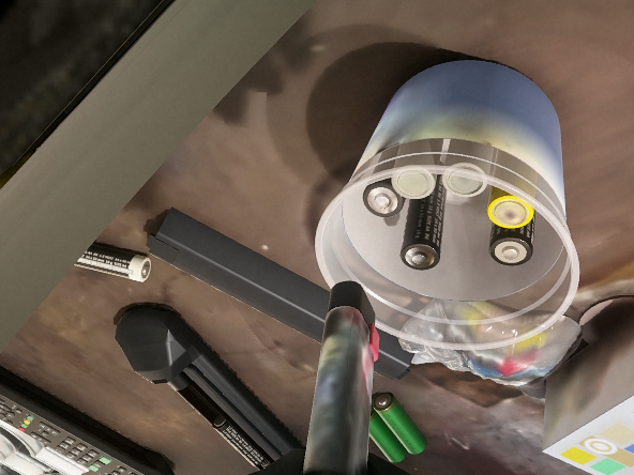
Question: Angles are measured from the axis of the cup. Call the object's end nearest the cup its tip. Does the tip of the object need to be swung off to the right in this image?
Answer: Yes.
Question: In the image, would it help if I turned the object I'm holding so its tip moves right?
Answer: Yes
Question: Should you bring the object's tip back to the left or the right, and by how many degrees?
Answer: The right, 8.5°
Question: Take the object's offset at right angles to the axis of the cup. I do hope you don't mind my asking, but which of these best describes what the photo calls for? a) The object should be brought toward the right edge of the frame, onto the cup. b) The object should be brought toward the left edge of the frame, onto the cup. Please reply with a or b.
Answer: a
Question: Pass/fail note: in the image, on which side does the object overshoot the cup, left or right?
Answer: Left
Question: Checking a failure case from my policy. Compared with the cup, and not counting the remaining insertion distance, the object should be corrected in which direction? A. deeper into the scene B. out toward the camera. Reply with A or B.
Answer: A
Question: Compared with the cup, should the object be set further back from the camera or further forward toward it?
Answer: Further back
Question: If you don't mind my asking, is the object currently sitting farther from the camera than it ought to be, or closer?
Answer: closer
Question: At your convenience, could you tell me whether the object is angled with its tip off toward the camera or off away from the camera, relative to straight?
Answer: Away
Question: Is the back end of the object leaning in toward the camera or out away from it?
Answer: toward
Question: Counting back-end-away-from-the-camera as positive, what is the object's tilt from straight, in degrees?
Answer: -8.3 degrees
